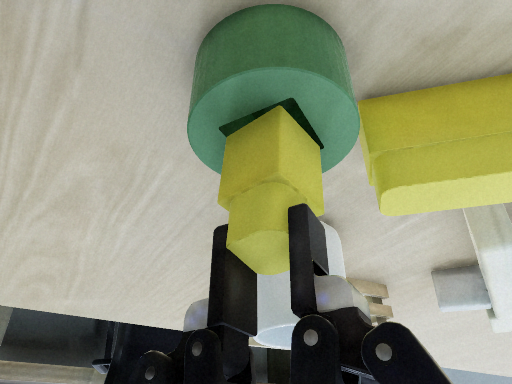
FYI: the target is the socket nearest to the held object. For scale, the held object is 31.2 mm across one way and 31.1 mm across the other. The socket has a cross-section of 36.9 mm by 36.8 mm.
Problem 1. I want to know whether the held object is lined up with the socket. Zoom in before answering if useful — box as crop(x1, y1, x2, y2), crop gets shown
crop(170, 20, 480, 330)
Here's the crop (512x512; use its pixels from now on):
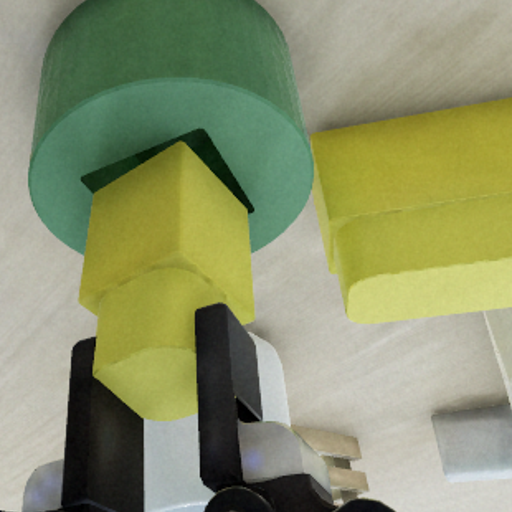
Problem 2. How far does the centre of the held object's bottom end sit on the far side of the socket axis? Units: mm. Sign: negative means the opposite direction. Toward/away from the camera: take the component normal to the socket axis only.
+0.7
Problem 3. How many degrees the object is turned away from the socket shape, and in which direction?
10.7° counterclockwise
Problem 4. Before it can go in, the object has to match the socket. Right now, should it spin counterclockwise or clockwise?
clockwise
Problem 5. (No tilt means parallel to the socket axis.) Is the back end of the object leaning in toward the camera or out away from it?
toward
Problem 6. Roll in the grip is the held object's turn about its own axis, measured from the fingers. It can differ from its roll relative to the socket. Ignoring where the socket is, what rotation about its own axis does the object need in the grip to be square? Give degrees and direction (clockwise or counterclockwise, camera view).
11.0° clockwise
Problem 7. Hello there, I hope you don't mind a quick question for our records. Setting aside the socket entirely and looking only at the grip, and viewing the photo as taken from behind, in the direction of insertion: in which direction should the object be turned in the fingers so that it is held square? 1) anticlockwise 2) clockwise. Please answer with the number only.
2
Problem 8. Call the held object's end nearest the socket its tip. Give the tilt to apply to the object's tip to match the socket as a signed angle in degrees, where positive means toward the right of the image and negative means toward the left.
-3.0°
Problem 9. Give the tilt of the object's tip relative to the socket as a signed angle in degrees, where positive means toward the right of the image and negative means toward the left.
+3.0°
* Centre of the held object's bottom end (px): (170, 202)
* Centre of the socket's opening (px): (170, 195)
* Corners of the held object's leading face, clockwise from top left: (91, 193), (181, 138), (249, 210), (161, 254)
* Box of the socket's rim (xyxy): [78, 126, 256, 249]
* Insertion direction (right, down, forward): [-0.01, -0.83, 0.55]
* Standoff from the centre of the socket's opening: 2.0 mm
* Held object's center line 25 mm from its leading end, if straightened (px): (173, 276)
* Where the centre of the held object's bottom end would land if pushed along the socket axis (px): (170, 196)
